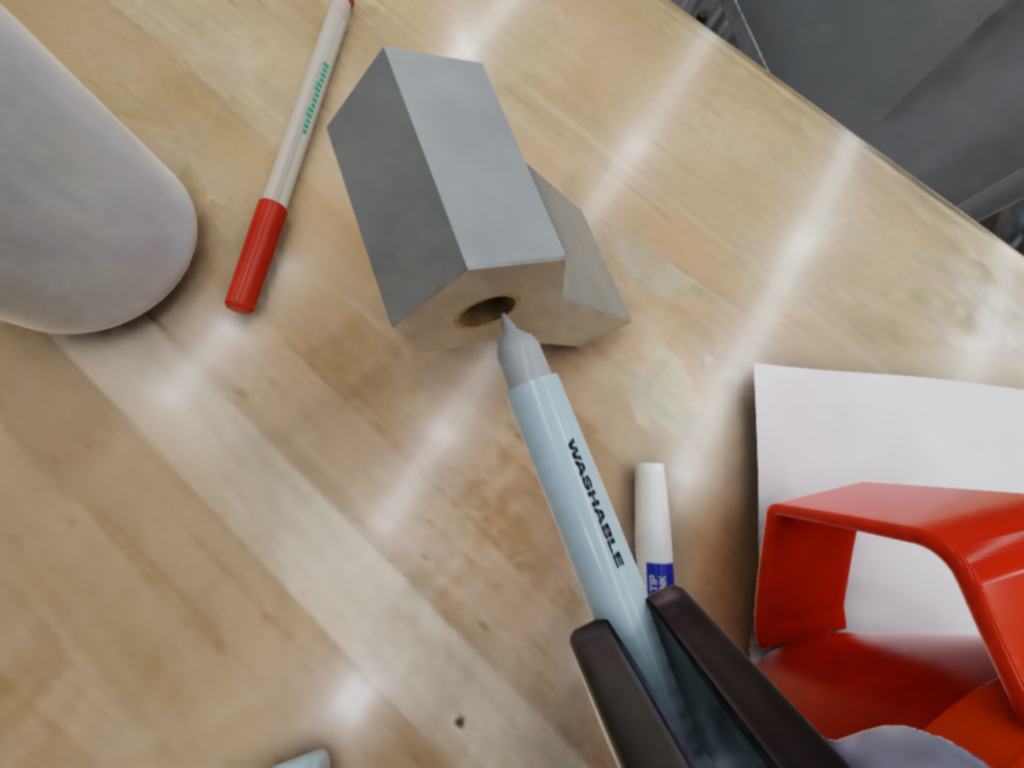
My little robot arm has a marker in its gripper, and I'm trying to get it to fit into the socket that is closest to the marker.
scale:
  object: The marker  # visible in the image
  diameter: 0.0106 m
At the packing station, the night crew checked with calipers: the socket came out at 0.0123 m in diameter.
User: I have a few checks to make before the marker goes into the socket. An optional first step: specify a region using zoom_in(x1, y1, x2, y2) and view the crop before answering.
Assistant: zoom_in(390, 200, 750, 560)
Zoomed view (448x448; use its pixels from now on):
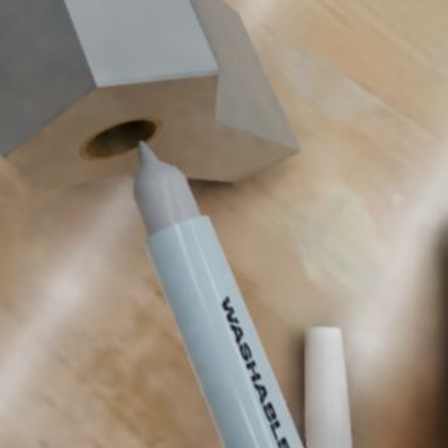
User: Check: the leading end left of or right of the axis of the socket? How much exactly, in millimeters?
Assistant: Right, 2.8 mm
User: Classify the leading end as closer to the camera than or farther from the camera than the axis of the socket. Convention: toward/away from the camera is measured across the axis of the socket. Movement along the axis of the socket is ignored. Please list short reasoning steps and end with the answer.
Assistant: Leading end at (140, 141), socket at (121, 139)
Gap along the axis ≈ 3.0 mm
Pushed straight in, it lands at (134, 124)
Its miss has a component of 9.3 px closer to the camera
Scale that way ≈ 2.4 px/mm
Offset = 9.3 / 2.4 = 3.9 mm
=> Closer
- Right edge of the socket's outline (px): (156, 126)
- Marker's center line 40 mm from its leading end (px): (240, 392)
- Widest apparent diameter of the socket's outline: 75 px
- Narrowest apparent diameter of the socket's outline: 28 px
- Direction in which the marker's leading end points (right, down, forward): [-0.36, -0.92, 0.15]
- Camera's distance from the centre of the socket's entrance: 8.2 cm
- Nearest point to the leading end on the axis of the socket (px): (127, 156)
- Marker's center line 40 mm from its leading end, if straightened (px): (238, 394)
